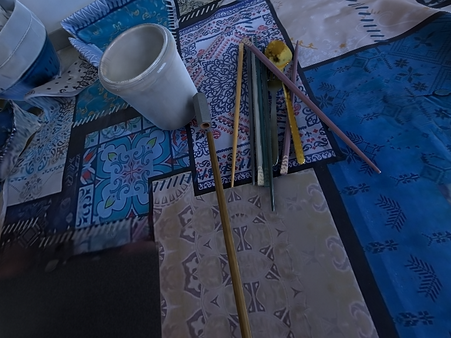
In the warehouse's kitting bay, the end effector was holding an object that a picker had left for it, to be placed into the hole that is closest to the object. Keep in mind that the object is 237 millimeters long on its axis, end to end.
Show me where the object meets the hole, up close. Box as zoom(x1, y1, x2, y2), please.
zoom(160, 90, 260, 190)
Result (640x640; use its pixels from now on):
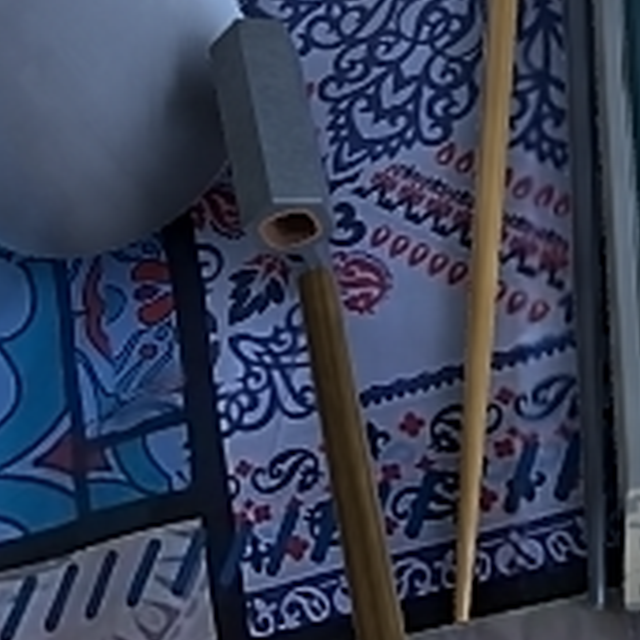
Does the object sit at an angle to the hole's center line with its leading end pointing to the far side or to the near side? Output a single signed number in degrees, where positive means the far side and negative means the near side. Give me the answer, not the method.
11
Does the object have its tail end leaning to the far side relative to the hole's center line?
No
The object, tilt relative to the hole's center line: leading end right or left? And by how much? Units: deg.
Right, 1 deg
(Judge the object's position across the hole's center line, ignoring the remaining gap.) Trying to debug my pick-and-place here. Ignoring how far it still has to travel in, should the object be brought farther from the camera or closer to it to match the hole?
Farther
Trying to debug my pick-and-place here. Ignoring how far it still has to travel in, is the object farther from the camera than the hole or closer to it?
Closer
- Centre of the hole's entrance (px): (290, 229)
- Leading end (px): (315, 279)
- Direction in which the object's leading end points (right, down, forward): [-0.18, -0.84, 0.52]
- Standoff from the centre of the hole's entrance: 0.0143 m
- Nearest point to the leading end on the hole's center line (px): (303, 292)
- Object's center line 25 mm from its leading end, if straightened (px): (340, 397)
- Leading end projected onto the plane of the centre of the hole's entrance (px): (302, 216)
